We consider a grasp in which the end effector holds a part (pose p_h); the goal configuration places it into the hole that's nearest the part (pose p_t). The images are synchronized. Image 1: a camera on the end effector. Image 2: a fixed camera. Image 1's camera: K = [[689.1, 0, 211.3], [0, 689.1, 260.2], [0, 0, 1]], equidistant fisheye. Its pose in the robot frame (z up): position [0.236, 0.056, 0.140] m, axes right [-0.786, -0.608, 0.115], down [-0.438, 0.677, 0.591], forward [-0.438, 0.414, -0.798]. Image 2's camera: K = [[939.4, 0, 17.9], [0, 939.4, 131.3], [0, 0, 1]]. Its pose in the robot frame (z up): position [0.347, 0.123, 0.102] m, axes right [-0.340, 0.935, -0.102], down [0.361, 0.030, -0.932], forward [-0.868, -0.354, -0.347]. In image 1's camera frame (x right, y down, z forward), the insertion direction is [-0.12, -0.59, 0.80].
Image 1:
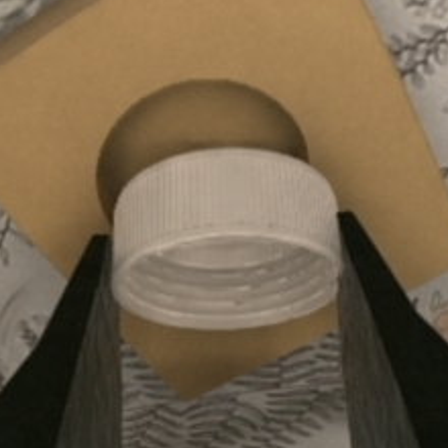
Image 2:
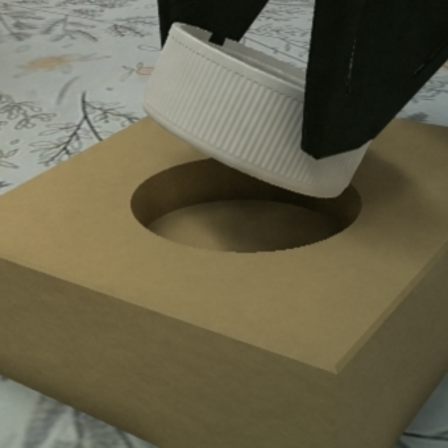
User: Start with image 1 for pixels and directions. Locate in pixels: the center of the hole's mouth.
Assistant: (204, 179)
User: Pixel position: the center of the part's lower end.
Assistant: (225, 206)
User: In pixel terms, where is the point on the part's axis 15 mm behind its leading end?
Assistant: (229, 281)
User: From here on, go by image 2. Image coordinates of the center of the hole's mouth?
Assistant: (242, 199)
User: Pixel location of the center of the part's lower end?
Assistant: (237, 148)
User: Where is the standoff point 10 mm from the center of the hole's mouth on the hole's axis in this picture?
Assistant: (241, 148)
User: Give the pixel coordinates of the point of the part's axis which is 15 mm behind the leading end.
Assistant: (273, 74)
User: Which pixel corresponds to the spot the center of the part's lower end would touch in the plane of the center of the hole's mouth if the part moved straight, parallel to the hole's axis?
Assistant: (238, 192)
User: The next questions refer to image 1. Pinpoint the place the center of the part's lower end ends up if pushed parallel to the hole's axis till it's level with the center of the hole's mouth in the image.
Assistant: (219, 182)
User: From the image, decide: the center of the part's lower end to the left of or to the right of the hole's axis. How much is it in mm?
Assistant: Right, 2.7 mm
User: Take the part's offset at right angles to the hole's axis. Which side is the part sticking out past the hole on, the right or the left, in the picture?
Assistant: right
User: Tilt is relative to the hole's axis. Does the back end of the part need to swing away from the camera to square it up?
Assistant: No
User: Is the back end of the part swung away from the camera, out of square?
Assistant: Yes
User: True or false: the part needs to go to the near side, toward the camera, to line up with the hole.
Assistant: True
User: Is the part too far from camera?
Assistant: Yes
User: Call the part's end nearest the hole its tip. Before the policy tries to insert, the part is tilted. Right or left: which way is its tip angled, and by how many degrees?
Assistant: Right, 9 degrees
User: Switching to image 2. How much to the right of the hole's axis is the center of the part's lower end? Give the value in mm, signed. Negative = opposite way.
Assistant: -0.7
